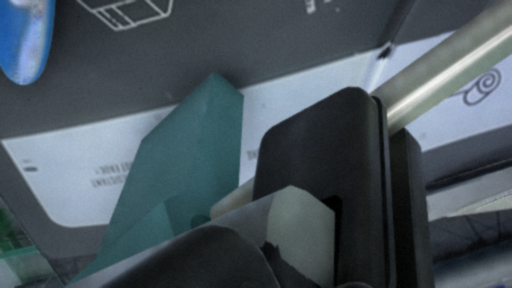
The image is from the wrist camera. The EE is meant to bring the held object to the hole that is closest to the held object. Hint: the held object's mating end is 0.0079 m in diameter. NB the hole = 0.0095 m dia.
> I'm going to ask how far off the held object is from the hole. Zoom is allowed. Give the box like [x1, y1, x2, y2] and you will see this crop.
[180, 170, 280, 270]
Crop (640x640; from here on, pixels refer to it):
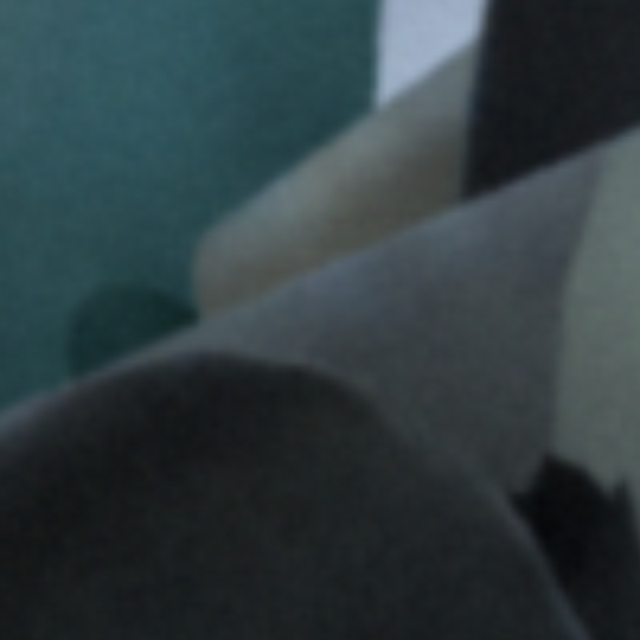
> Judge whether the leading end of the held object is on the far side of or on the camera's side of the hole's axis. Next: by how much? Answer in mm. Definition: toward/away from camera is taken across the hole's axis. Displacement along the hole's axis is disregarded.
far side, 0.4 mm
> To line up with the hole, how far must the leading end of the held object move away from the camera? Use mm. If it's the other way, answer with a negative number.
-0.4
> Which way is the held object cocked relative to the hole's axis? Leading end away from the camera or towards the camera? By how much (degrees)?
towards, 4°
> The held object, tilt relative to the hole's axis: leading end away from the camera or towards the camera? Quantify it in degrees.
towards, 4°
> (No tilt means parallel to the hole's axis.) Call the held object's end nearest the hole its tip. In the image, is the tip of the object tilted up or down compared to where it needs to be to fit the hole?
up
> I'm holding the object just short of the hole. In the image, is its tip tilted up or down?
Up
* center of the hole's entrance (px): (189, 418)
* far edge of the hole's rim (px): (254, 366)
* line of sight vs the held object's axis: 64°
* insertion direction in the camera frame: [-0.70, 0.60, 0.39]
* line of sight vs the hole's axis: 58°
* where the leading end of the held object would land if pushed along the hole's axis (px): (193, 412)
